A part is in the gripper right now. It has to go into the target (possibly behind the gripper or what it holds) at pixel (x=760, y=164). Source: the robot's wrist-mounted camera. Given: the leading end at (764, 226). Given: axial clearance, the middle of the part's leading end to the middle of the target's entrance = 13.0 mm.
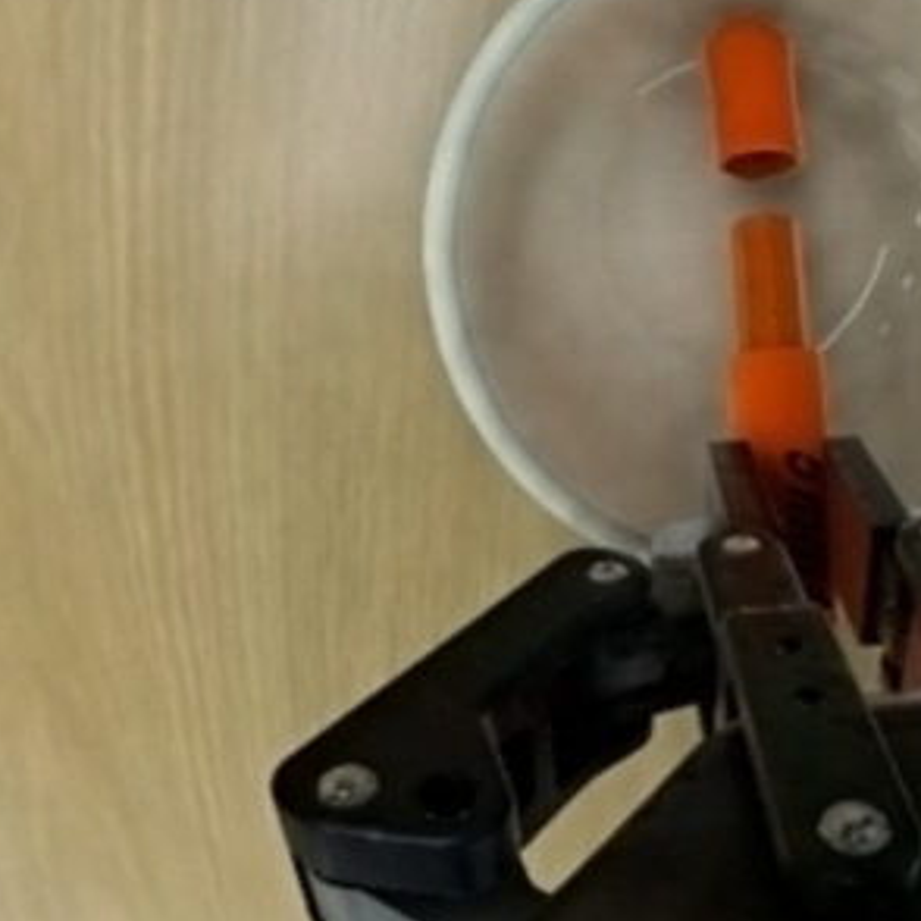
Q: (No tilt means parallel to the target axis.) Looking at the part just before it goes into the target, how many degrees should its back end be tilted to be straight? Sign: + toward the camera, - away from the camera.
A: -5°
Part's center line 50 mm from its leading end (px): (782, 482)
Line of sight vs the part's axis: 68 deg
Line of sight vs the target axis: 68 deg
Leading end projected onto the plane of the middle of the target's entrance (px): (758, 165)
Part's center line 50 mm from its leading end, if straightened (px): (785, 483)
